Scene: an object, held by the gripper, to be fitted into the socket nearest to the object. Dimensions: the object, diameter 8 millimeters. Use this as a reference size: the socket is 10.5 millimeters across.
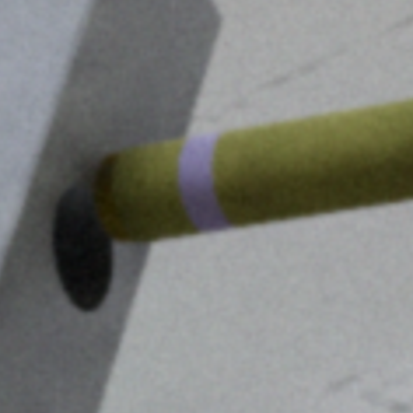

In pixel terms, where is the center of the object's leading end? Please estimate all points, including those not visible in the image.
(113, 199)

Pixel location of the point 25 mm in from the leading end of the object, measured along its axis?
(390, 153)

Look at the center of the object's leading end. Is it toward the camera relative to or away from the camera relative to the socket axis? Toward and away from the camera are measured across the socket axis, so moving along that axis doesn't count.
Away

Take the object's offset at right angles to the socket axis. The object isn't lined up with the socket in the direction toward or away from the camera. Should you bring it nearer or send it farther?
Nearer

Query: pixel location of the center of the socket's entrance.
(83, 247)

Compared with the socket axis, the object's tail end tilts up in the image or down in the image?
Up

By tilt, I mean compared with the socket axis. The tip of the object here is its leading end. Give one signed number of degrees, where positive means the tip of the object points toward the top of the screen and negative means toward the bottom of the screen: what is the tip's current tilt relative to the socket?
-2

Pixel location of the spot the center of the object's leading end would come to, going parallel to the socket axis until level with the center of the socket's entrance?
(107, 200)

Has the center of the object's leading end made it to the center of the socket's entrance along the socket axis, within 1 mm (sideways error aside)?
Yes

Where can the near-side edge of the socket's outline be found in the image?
(53, 252)

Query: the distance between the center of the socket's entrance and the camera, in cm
30.3 cm

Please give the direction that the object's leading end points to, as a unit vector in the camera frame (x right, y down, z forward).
[-0.87, 0.11, 0.48]

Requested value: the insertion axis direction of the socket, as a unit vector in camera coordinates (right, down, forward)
[-0.88, 0.08, 0.47]

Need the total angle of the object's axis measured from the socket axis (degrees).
2°
